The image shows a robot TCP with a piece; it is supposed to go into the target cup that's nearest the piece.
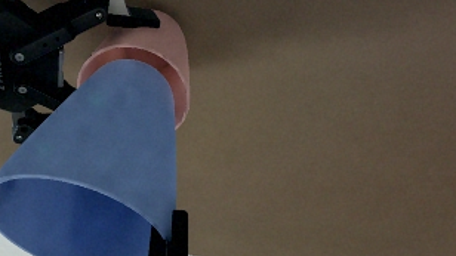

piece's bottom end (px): (132,95)
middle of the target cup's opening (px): (132,99)
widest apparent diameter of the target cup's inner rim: 109 px
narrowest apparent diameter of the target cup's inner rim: 89 px
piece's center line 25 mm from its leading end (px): (123,118)
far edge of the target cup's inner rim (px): (119,136)

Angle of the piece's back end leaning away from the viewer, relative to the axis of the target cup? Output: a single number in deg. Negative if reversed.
+2

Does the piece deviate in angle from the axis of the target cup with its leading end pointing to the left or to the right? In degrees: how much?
2 degrees right

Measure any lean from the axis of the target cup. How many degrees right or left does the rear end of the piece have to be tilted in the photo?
2° right.

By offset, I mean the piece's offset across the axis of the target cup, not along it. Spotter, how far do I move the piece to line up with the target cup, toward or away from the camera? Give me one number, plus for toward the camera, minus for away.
-4.6 mm

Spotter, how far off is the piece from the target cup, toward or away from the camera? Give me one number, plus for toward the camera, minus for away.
+4.6 mm
